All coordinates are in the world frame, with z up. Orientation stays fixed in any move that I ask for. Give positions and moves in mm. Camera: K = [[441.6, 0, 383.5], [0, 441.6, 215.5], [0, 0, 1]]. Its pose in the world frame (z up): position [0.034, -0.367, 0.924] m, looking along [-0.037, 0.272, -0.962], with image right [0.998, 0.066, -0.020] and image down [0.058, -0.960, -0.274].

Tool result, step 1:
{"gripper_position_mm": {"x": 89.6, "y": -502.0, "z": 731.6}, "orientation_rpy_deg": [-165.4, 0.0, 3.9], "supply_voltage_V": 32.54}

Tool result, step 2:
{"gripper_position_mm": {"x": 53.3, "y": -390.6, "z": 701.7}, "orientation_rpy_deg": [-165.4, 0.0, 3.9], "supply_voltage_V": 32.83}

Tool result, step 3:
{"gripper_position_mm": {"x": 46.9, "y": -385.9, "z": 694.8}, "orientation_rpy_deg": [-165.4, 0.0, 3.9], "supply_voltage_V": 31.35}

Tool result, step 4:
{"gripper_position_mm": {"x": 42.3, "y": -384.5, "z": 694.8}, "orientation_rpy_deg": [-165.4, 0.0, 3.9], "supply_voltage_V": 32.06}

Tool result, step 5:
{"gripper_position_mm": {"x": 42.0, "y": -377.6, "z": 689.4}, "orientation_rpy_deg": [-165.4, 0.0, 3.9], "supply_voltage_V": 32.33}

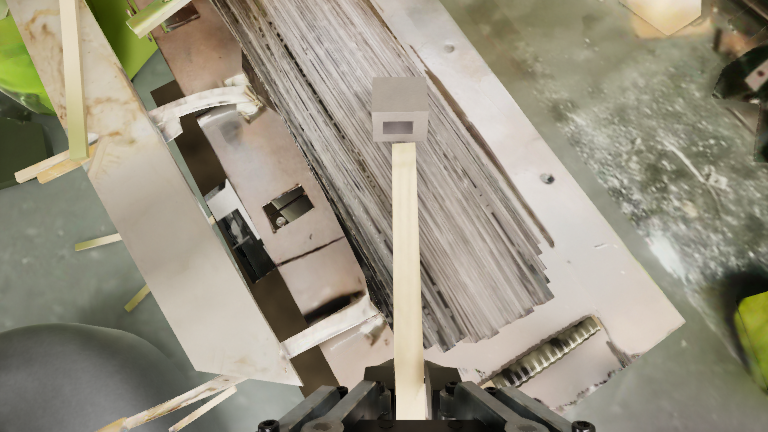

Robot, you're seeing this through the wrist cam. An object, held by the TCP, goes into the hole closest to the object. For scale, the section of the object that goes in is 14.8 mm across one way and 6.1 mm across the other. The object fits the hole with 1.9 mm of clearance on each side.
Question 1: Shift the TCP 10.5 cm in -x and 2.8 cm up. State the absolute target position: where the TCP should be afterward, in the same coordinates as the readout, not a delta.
{"x": -63.0, "y": -377.6, "z": 717.4}
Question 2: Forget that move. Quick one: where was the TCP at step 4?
{"x": 42.3, "y": -384.5, "z": 694.8}
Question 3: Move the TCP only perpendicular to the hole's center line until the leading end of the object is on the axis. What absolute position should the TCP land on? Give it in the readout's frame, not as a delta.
{"x": 38.0, "y": -373.4, "z": 700.6}
